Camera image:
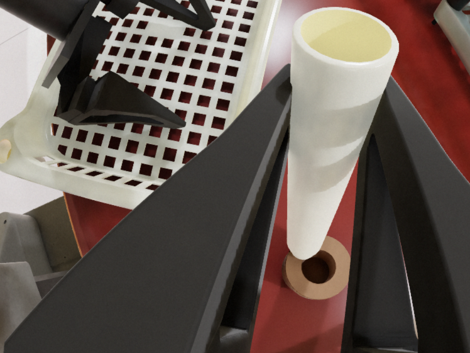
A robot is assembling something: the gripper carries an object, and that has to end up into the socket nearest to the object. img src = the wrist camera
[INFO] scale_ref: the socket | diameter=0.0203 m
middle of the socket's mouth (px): (318, 266)
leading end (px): (303, 247)
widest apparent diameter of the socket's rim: 35 px
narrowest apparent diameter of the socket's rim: 34 px
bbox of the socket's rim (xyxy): [301, 249, 336, 283]
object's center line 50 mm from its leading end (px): (309, 217)

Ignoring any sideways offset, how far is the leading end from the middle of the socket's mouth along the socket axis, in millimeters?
Can't tell exactly from nearly end-on: roughly 0 to 16 mm. A look from the side would settle it.
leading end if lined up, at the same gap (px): (319, 266)
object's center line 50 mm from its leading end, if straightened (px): (307, 228)
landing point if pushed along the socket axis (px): (302, 248)

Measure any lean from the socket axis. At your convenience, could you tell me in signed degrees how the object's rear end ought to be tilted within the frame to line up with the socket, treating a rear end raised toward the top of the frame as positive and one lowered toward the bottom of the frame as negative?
-6°

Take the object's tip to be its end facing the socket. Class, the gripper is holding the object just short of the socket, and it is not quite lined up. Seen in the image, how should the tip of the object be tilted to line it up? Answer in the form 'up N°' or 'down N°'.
up 6°

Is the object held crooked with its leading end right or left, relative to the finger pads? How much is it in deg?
right, 1 degree

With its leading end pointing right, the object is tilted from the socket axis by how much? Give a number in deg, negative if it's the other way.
-1

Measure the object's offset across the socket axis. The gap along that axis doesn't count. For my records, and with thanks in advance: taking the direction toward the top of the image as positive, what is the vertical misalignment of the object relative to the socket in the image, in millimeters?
+11.2 mm

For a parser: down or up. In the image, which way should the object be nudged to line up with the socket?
down

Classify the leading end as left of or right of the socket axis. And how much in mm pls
left, 9.3 mm

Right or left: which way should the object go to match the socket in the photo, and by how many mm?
Right, 9.3 mm
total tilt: 6 degrees
